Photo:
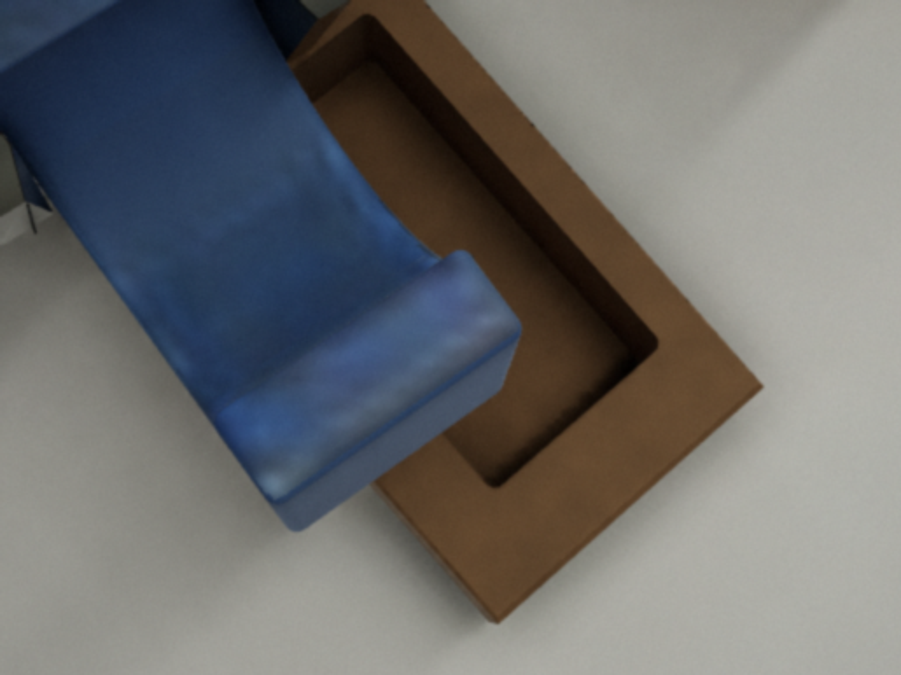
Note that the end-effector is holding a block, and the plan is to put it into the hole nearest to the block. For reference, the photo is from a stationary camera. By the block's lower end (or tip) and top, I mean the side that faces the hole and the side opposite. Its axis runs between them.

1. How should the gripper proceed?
Swing the block's top 3° toward the bottom of the picture, pivoting on its lower end. Twist it 5° counterclockwise, as seen from its top. Shift the block 21 mm right and 8 mm toward the top of the picture. Then guide it straight in.
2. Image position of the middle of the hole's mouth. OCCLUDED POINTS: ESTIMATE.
x=430, y=247
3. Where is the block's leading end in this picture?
x=250, y=255
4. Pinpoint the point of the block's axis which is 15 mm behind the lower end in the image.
x=235, y=214
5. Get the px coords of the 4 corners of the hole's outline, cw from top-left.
x=192, y=147, x=368, y=9, x=663, y=344, x=493, y=492
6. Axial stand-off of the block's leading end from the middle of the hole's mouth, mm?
Hard to tell when looking along the axis: about 8 to 29 mm. A look from the side would help.
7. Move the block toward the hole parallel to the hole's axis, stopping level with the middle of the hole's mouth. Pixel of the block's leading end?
x=270, y=299
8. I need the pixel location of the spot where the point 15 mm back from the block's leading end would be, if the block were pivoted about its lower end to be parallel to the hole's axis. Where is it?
x=235, y=222
